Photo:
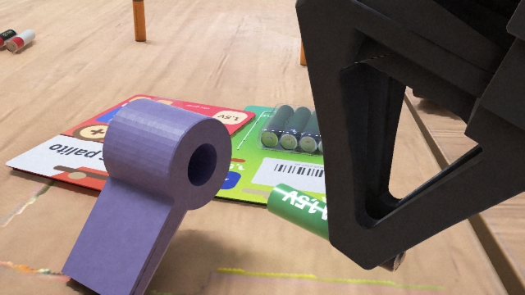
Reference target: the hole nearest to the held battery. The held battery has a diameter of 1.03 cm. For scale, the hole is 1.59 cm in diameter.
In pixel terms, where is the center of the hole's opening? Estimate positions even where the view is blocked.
[202, 164]

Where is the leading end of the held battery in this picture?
[275, 197]

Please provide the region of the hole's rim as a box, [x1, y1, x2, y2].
[187, 143, 216, 186]

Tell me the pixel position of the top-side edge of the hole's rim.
[210, 143]

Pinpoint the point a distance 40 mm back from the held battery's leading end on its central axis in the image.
[389, 251]

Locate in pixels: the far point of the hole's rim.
[214, 169]

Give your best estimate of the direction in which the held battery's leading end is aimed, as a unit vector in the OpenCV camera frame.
[-0.81, -0.35, 0.47]

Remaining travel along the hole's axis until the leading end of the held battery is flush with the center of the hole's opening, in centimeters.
3.46 cm

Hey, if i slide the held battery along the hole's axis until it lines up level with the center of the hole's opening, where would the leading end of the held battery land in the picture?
[194, 168]

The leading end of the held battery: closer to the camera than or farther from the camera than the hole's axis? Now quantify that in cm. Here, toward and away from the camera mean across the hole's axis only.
closer, 0.41 cm

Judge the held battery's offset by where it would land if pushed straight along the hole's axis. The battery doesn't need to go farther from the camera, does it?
Yes, it does.

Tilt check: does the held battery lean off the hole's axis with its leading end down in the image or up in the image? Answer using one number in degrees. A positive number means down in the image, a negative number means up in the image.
-5.2

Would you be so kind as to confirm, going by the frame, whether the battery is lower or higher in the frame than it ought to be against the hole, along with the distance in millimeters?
Lower, 2.2 mm

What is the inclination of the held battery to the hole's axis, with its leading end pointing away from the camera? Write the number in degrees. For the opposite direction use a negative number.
-3.9

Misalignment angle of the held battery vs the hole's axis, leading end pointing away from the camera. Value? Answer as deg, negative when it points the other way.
-3.9
